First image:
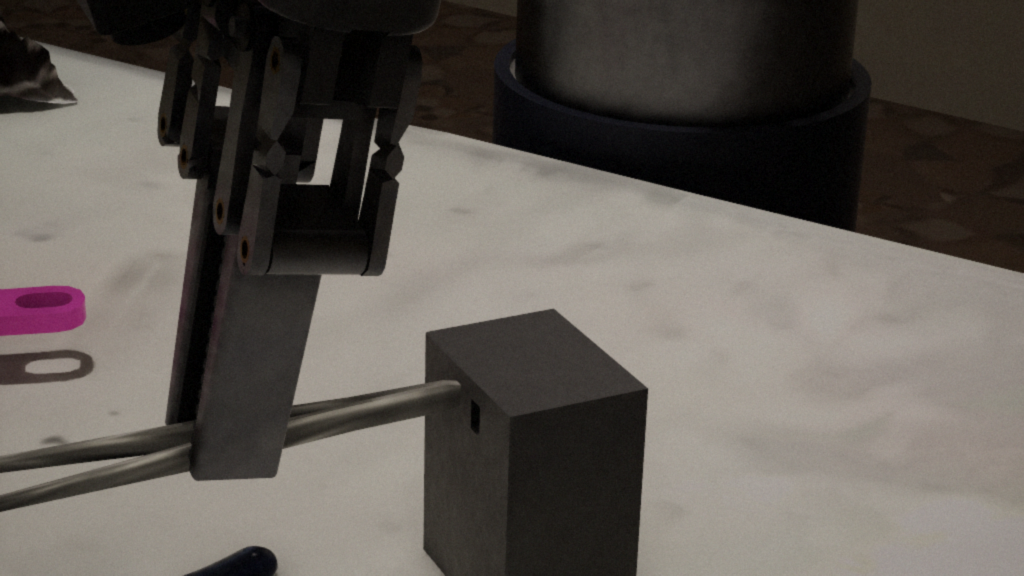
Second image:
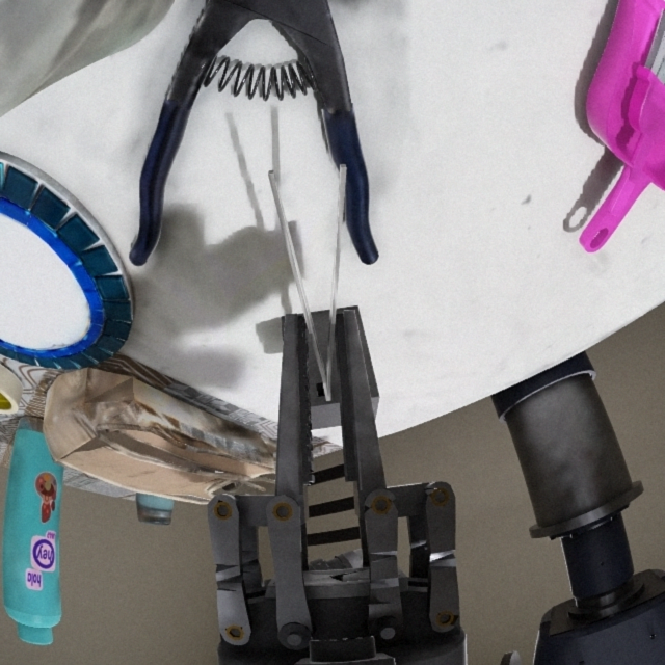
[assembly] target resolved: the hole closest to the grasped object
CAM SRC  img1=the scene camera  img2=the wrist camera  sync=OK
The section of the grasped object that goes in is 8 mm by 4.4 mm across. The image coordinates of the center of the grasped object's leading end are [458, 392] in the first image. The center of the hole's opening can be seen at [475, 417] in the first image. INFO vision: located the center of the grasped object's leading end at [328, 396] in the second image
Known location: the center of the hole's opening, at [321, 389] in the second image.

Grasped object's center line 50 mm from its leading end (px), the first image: [277, 429]
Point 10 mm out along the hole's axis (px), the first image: [440, 425]
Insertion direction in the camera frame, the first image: [0.90, -0.16, 0.41]
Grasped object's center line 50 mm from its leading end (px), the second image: [323, 348]
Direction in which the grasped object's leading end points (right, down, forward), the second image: [0.03, 0.58, 0.81]
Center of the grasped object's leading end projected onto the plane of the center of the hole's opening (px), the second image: [328, 398]
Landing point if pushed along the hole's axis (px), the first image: [470, 390]
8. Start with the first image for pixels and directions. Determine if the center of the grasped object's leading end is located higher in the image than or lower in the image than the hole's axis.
Higher
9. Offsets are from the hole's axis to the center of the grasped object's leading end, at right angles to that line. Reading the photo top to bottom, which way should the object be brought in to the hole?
Toward the bottom
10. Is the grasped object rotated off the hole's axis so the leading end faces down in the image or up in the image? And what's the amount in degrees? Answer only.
0°
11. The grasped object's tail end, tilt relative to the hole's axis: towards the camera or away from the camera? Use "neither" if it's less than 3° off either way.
neither
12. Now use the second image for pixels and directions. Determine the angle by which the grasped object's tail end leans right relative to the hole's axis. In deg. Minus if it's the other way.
1
